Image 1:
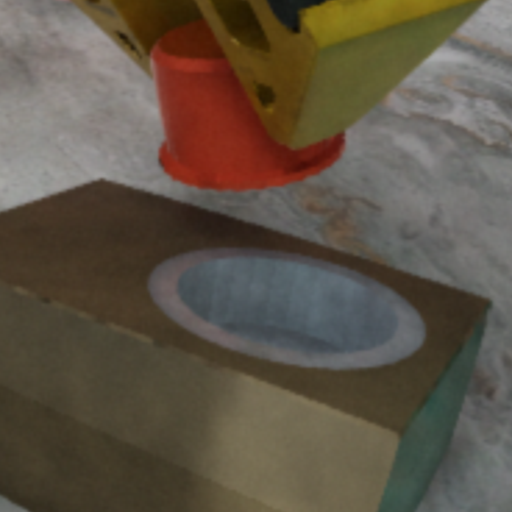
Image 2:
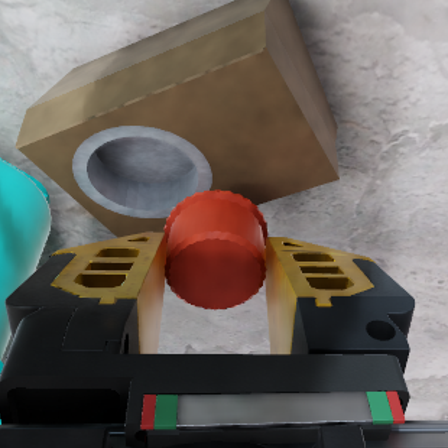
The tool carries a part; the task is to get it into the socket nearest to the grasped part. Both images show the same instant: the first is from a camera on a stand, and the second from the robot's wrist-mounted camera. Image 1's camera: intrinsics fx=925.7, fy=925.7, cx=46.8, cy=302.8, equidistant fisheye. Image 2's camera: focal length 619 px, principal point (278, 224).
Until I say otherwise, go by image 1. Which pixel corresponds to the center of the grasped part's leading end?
(252, 149)
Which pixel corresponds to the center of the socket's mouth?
(288, 300)
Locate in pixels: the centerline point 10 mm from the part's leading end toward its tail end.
(245, 95)
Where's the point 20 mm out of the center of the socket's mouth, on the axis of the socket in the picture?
(311, 178)
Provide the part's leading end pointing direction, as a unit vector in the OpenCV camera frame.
[0.21, 0.84, 0.51]
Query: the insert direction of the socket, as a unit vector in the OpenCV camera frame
[-0.08, 0.91, 0.41]
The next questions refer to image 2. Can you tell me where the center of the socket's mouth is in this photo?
(143, 176)
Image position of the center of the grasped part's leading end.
(216, 233)
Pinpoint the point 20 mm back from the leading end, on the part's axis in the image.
(215, 273)
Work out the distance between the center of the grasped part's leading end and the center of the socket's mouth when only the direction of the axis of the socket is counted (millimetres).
17.3 mm
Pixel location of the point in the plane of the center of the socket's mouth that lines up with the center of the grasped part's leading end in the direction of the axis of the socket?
(218, 192)
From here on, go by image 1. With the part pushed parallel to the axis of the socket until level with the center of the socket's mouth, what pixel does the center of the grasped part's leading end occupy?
(238, 241)
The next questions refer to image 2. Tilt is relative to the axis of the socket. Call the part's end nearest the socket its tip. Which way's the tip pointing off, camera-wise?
Away from the camera.
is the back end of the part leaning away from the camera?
no
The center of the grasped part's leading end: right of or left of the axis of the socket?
Right
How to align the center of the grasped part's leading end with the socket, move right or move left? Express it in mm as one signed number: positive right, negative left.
-24.6
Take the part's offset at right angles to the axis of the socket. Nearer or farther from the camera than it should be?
farther
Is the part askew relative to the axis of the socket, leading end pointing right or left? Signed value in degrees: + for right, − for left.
0.9
